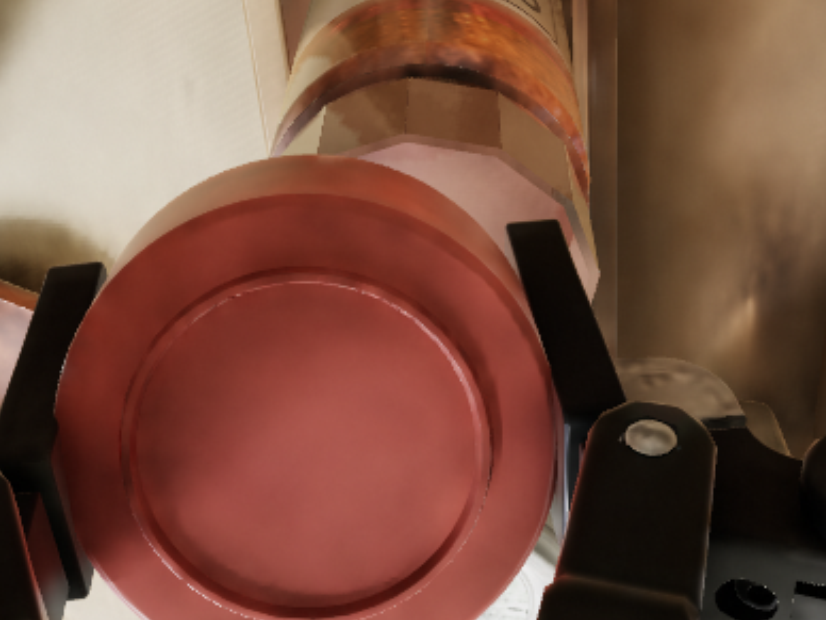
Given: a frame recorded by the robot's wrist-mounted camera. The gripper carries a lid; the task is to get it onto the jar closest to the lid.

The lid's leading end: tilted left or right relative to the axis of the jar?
left

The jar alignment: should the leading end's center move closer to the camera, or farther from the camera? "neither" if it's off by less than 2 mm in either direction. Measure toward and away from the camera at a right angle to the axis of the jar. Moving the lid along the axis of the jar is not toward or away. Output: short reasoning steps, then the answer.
Leading end at [313, 380], jar at [422, 283]
Gap along the axis ≈ 26.6 mm
Pushed straight on, it lands at [333, 252]
Its miss has a component of 21.2 px closer to the camera
Scale that way ≈ 5.64 px/mm
Offset = 21.2 / 5.64 = 3.8 mm
Answer: farther

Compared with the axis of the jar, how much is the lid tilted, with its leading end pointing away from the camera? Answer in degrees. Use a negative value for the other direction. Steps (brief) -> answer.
Leading end at [313, 380]
20 mm back along its center line: [306, 448]
If it were straight, that would be at [293, 506]
The difference has a component of 49.2 px closer to the camera
At about 6.69 px/mm, that's 49.2 / 6.69 = 7.4 mm
Its back end leans asin(7.4 / 20) = 22° that way, so its leading end points farther from the camera
Answer: 22
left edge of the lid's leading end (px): [84, 359]
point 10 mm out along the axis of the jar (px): [420, 328]
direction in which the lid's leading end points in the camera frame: [0.01, -0.14, 0.99]
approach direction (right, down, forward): [0.09, -0.49, 0.87]
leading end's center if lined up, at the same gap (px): [416, 414]
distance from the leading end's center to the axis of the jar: 13.7 mm
